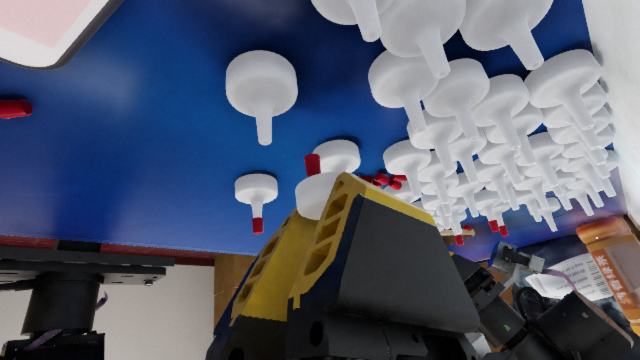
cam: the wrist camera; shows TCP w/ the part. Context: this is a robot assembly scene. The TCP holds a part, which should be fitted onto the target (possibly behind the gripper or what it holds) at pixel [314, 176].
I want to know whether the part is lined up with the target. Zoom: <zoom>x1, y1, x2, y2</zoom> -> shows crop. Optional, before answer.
<zoom>260, 110, 370, 220</zoom>
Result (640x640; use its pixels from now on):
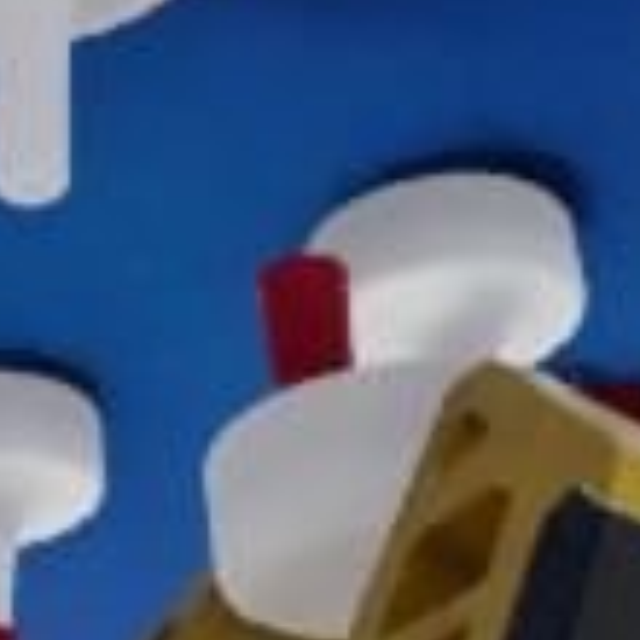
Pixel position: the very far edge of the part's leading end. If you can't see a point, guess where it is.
[403, 521]
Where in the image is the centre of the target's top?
[315, 384]
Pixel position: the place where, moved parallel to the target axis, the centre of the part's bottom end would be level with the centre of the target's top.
[385, 373]
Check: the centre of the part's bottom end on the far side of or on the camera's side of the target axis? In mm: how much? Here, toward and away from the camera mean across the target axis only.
0.1 mm to the camera's side
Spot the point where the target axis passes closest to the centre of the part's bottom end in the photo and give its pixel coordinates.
[325, 459]
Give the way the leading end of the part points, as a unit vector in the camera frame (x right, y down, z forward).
[-0.12, -0.89, 0.44]
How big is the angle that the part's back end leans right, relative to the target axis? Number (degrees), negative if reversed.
0
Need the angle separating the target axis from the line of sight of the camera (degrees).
63
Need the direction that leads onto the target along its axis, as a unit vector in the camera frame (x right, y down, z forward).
[-0.12, -0.89, 0.44]
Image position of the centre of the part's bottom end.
[396, 449]
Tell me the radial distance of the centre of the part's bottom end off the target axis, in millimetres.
6.0
